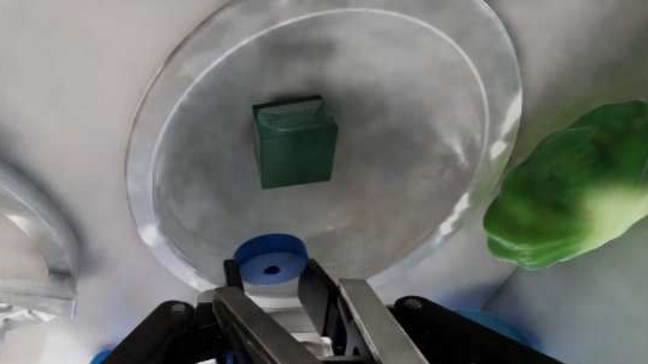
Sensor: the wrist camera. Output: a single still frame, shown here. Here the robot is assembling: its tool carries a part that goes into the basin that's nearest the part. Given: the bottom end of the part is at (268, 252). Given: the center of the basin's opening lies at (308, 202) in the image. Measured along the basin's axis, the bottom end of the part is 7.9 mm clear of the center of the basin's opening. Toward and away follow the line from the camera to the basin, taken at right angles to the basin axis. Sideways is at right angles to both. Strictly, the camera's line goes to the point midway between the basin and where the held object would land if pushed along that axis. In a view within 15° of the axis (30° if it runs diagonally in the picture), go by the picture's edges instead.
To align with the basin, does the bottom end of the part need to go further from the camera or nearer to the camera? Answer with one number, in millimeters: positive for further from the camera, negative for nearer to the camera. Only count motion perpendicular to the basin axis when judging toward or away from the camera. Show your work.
Leading end at (268, 252), basin at (308, 202)
Gap along the axis ≈ 7.9 mm
Pushed straight in, it lands at (266, 241)
Its miss has a component of 26.9 px further from the camera
Scale that way ≈ 1.54 px/mm
Offset = 26.9 / 1.54 = 17.5 mm
=> -17.5

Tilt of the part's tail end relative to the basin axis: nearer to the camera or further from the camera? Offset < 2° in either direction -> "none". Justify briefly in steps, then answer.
If it were straight, the part would be seen about 46° from end-on
It's seen about 59° from end-on
Its tail end leans 59 - 46 = 13° further from the camera, so its leading end points nearer to the camera
=> Further

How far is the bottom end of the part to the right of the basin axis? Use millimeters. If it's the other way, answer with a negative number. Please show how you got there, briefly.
Leading end at (268, 252), basin at (308, 202)
Gap along the axis ≈ 7.9 mm
Pushed straight in, it lands at (266, 241)
Its miss has a component of 50.5 px to the left
Scale that way ≈ 2.12 px/mm
Offset = 50.5 / 2.12 = 23.8 mm
=> -23.8
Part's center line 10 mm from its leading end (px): (271, 270)
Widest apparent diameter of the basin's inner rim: 351 px
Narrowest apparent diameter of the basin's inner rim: 264 px
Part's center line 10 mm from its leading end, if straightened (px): (271, 267)
